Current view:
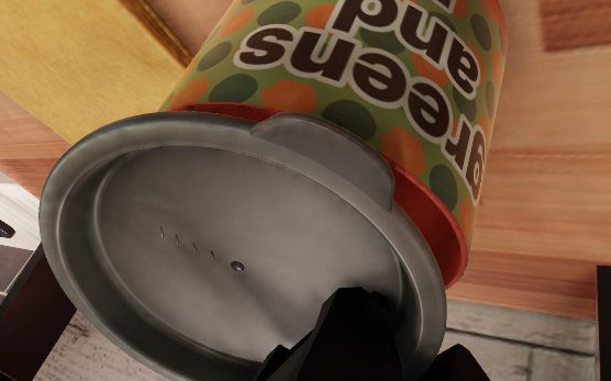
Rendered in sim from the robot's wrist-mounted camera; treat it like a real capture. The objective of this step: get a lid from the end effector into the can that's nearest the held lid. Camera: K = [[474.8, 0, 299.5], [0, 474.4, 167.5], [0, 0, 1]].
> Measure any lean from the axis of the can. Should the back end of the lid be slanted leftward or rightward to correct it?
It should be slanted leftward.
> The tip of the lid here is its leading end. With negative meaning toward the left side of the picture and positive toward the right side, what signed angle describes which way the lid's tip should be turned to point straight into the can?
+2°
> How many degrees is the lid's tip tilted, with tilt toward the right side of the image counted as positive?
-2°
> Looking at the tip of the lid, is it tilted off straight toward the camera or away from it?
Away
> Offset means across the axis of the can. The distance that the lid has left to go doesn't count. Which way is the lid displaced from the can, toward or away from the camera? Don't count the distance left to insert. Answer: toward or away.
toward
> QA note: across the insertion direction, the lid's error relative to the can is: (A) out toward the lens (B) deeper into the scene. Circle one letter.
A
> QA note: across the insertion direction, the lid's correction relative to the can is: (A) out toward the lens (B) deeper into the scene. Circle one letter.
B
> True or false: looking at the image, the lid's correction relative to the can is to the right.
True
